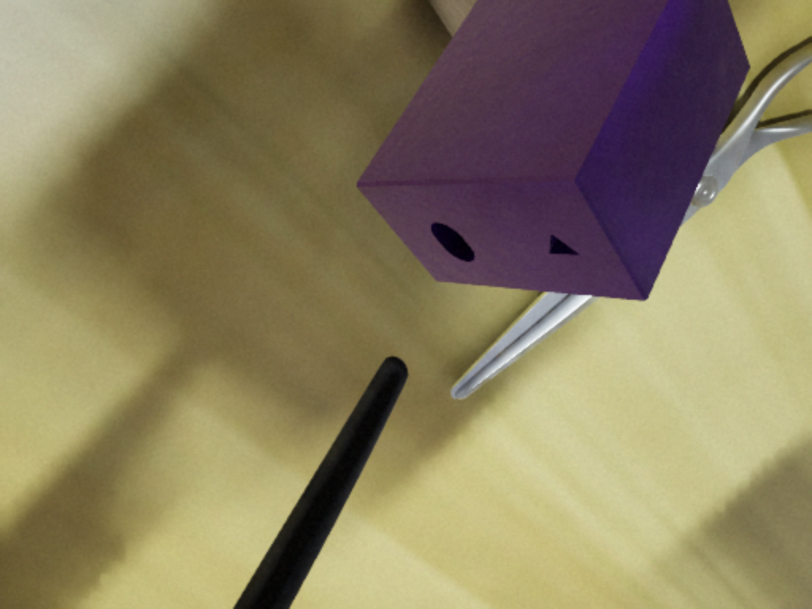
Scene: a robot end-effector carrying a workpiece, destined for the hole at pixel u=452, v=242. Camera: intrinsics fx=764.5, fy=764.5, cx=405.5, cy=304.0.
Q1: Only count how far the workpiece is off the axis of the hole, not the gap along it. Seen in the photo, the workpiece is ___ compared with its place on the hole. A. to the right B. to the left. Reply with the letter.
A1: A
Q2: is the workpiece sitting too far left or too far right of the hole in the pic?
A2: too far right
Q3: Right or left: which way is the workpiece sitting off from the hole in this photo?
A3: right
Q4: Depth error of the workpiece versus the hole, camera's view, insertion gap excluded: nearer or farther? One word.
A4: farther
